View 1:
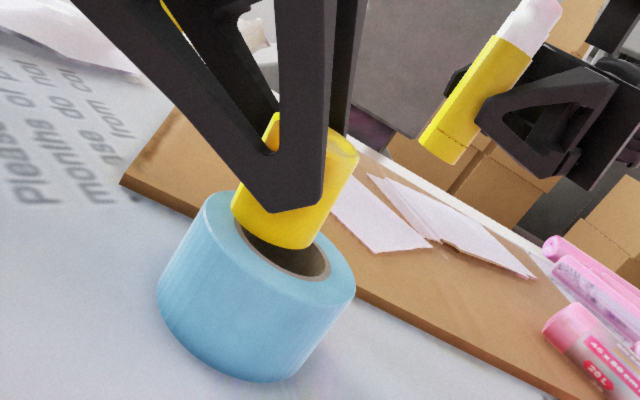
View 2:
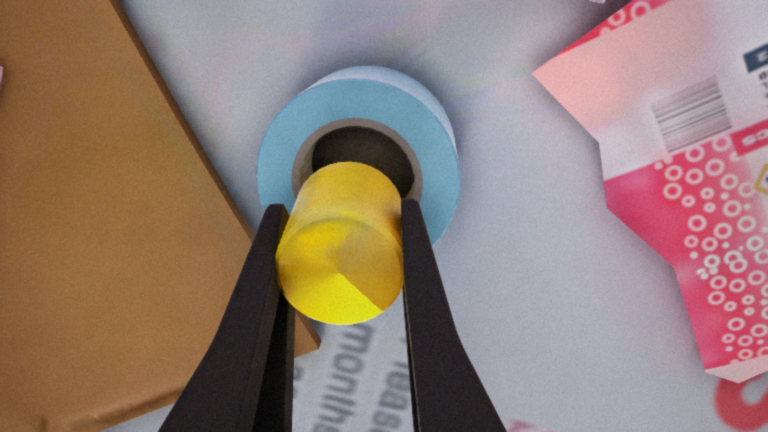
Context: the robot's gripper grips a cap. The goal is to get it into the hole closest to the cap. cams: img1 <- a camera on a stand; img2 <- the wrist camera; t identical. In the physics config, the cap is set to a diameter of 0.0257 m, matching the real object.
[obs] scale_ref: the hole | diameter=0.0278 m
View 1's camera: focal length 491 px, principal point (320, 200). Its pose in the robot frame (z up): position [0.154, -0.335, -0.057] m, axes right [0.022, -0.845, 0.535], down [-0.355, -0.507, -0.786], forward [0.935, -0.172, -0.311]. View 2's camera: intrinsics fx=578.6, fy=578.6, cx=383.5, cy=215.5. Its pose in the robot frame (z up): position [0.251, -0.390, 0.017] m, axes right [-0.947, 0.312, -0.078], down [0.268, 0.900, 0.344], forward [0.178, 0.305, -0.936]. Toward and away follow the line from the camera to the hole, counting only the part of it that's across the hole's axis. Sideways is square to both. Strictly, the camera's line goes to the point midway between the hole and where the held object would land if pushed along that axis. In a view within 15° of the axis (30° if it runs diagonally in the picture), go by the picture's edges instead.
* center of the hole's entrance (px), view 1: (284, 242)
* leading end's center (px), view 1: (272, 220)
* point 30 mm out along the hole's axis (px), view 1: (342, 156)
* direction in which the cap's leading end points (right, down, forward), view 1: [-0.46, 0.81, 0.36]
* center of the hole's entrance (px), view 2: (356, 183)
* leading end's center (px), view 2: (349, 212)
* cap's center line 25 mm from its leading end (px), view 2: (341, 262)
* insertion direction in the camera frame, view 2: [0.08, -0.34, 0.94]
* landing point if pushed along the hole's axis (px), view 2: (350, 208)
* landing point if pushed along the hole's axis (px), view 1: (268, 227)
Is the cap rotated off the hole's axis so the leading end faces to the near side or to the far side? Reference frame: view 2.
near side
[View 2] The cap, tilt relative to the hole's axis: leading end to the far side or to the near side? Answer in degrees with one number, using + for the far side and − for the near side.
-2
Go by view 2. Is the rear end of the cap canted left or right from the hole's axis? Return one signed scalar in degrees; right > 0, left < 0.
5
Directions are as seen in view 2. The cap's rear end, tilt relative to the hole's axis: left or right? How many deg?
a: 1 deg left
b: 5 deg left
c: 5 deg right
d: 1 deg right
c
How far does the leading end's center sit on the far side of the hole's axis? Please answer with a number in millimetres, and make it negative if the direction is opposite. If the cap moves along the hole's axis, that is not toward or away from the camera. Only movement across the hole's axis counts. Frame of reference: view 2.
6.6
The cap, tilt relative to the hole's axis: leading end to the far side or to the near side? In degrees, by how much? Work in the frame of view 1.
far side, 3 deg
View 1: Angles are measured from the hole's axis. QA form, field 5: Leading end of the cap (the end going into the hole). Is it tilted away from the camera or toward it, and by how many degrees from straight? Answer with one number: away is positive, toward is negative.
3°
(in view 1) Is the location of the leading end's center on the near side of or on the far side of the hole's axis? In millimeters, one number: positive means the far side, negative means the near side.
2.6
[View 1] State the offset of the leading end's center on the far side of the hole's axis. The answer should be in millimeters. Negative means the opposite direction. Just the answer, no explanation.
2.6
